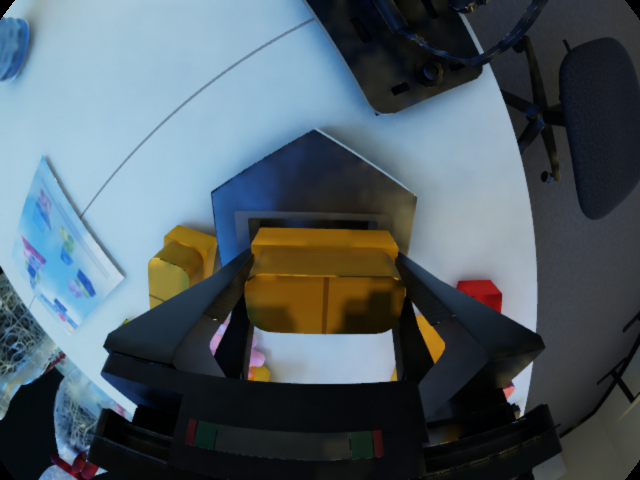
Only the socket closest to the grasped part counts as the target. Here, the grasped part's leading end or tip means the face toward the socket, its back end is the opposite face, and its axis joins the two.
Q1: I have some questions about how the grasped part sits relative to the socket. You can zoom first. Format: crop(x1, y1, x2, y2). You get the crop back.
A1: crop(150, 90, 450, 390)
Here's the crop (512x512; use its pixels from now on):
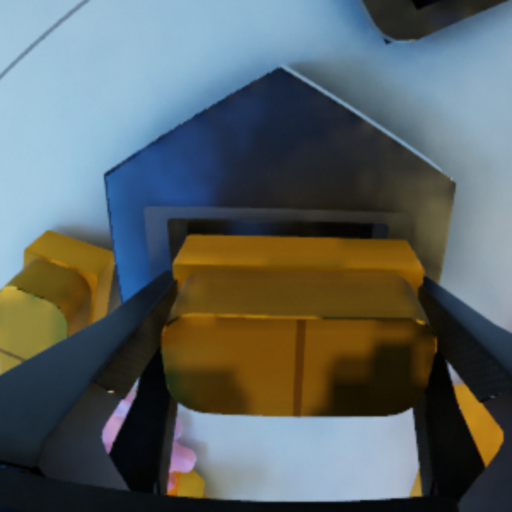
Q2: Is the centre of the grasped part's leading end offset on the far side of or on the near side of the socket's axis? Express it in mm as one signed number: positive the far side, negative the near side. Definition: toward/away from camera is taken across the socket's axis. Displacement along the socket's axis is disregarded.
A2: 2.9
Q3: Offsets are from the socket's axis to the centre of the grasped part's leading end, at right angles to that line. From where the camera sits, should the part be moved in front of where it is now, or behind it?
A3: in front
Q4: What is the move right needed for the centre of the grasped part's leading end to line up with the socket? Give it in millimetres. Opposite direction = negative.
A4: -6.0
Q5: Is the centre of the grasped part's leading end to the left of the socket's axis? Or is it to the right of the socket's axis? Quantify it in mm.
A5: 6.0 mm right
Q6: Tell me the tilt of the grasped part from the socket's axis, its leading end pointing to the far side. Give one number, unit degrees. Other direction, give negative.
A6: 1
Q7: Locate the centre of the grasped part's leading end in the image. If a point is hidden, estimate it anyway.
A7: (296, 285)
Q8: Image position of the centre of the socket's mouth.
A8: (276, 271)
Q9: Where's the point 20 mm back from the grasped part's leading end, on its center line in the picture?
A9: (297, 323)
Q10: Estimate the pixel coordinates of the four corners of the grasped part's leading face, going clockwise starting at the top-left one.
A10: (186, 234), (408, 239), (394, 330), (194, 326)
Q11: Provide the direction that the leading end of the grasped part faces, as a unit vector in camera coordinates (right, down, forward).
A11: [0.00, -0.42, 0.91]
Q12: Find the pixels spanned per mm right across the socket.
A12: 3.4
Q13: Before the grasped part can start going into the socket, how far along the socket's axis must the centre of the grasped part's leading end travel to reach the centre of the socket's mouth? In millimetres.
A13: 3.2 mm
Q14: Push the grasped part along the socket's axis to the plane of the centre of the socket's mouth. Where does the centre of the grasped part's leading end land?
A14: (296, 280)
